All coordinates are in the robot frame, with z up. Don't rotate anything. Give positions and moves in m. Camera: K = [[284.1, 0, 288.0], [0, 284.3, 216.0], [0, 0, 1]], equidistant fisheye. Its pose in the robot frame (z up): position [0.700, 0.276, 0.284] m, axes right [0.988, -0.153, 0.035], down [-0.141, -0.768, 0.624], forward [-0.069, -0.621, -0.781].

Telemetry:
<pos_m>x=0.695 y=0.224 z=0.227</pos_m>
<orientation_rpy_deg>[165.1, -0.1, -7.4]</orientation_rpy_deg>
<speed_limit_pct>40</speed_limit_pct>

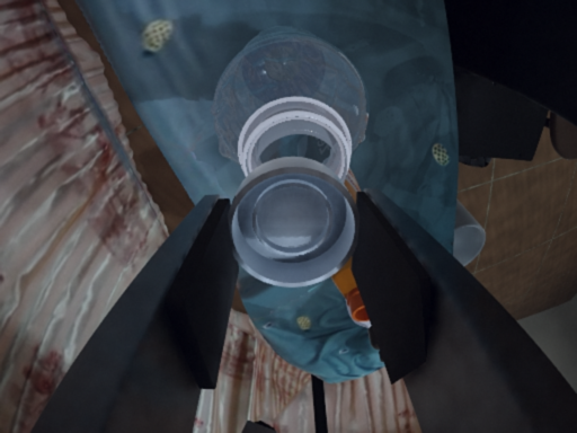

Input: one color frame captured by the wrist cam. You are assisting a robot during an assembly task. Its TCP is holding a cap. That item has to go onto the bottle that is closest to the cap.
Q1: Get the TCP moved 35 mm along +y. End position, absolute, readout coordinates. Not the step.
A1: x=0.695 y=0.259 z=0.227

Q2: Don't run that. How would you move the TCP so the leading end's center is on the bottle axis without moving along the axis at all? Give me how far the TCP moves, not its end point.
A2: x=0.003 y=0.007 z=0.000

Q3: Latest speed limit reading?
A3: 40%
